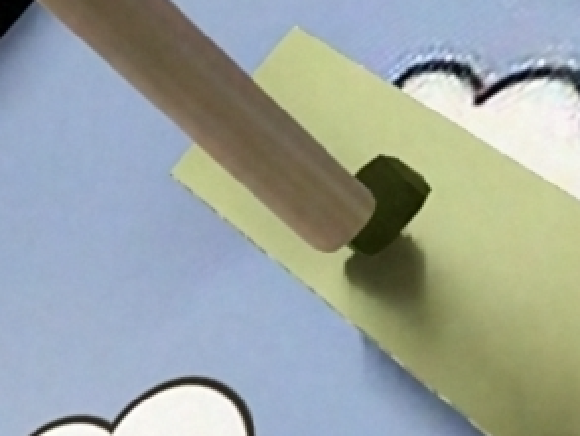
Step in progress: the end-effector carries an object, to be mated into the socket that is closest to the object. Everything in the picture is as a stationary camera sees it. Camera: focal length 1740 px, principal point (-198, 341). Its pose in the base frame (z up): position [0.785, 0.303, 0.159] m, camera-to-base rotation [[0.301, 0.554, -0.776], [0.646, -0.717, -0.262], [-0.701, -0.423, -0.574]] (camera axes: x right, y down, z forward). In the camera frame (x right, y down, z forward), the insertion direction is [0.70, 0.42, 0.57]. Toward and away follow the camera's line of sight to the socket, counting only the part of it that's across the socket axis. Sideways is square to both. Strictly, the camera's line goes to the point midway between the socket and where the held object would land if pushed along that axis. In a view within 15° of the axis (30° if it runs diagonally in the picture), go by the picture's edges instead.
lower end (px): (340, 219)
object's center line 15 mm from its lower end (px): (236, 123)
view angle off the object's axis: 47.0°
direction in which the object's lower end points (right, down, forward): [0.71, 0.47, 0.53]
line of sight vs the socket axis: 43.1°
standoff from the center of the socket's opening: 5.8 mm
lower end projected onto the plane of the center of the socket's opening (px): (376, 251)
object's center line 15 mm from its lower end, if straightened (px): (239, 131)
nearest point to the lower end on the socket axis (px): (340, 172)
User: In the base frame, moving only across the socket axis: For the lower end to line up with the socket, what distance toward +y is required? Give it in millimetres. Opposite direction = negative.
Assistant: 2.9
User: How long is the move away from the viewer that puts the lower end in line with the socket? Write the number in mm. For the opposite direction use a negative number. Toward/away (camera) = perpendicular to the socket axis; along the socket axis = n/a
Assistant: 3.8
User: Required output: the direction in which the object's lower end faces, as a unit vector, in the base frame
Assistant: [0.06, -0.02, -1.00]
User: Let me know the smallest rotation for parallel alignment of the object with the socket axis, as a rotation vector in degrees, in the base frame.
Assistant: [1, 4, 0]
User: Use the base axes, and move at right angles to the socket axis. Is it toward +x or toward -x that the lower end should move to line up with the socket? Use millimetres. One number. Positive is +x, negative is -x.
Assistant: -3.8
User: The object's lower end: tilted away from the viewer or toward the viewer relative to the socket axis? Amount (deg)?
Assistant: 3.5° toward
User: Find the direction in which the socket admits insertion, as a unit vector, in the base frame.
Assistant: [0.00, 0.00, -1.00]
